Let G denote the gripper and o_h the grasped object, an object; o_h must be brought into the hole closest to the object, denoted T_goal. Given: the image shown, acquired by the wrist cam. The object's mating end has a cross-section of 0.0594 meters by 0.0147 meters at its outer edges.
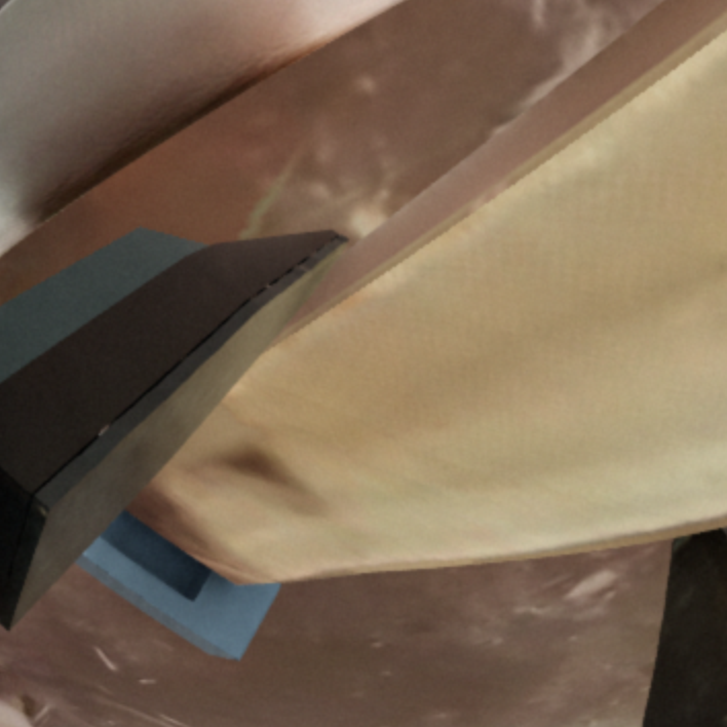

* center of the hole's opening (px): (130, 529)
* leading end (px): (173, 519)
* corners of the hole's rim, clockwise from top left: (69, 449), (217, 562), (192, 603), (38, 488)
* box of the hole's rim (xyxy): [38, 449, 217, 603]
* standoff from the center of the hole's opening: 6 mm
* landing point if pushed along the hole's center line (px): (167, 520)
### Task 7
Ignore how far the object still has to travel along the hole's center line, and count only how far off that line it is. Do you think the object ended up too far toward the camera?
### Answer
No
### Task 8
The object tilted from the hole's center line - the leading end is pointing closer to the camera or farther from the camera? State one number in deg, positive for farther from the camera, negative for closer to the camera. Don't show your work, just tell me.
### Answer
4
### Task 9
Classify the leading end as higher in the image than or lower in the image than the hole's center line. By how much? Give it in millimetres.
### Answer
0 mm
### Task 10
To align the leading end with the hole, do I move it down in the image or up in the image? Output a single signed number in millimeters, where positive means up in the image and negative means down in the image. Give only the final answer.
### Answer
0
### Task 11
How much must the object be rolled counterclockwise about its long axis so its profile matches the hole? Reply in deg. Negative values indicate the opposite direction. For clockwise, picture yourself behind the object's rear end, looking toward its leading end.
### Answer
-1
